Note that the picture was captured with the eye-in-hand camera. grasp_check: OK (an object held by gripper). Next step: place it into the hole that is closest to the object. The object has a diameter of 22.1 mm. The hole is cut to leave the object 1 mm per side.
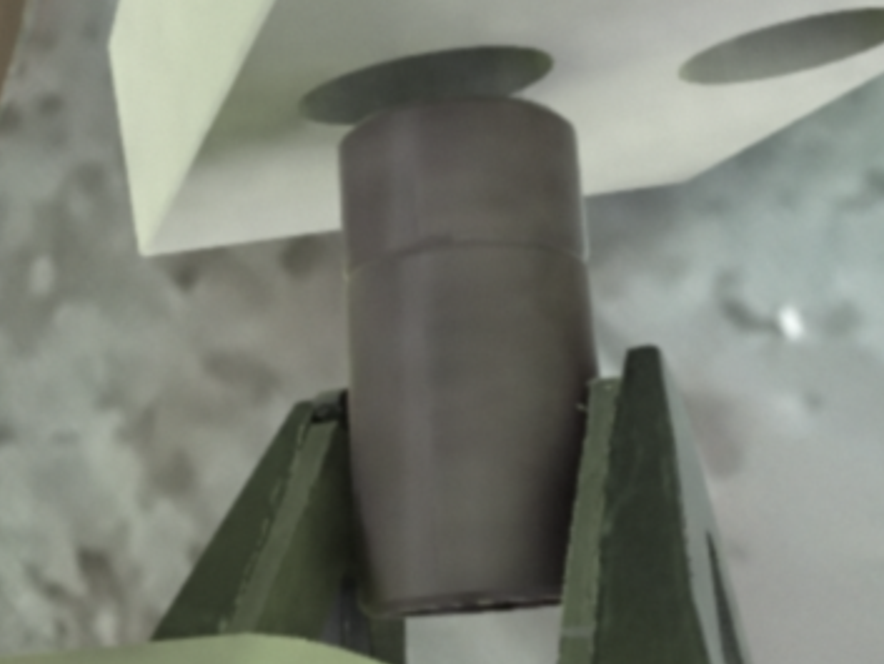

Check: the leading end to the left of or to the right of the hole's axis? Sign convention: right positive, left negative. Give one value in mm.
2.0
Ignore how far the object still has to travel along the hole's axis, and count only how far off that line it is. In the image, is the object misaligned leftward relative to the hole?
No
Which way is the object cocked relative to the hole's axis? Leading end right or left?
right
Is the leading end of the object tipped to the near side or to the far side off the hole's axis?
far side
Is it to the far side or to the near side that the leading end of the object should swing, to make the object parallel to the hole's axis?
near side
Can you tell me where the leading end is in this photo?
(456, 134)
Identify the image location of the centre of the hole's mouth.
(426, 87)
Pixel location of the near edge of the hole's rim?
(418, 53)
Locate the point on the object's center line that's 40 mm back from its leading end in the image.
(488, 578)
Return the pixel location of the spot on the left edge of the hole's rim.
(296, 112)
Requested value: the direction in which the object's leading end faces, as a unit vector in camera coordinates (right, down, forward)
[-0.08, -0.94, 0.33]
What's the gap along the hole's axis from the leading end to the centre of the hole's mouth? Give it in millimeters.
4.3 mm
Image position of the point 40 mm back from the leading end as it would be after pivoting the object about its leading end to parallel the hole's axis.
(541, 570)
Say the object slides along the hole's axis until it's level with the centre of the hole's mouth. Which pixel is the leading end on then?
(448, 90)
